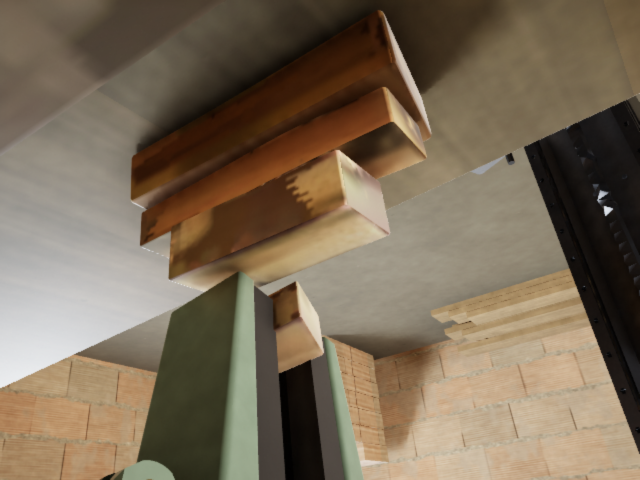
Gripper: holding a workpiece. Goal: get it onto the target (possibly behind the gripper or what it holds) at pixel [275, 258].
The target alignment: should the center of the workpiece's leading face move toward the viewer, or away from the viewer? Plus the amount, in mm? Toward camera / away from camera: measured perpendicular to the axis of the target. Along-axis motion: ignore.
Toward, 21.4 mm

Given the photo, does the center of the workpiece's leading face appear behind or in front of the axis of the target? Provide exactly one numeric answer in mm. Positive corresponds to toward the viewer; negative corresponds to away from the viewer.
-21.4

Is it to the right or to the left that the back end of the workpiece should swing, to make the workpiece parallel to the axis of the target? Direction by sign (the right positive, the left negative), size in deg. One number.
-1

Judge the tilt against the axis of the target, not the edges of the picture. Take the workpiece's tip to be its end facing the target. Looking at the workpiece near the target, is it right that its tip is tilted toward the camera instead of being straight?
No

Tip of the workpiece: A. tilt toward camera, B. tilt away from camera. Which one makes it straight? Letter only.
A

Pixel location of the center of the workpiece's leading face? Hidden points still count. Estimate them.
(274, 312)

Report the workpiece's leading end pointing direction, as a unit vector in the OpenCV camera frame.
[-0.12, -0.66, 0.74]

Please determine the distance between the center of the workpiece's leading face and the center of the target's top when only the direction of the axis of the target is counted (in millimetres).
3.9 mm

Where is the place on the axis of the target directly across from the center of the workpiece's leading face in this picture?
(276, 275)

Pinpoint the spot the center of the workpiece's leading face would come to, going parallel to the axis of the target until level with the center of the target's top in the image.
(274, 298)
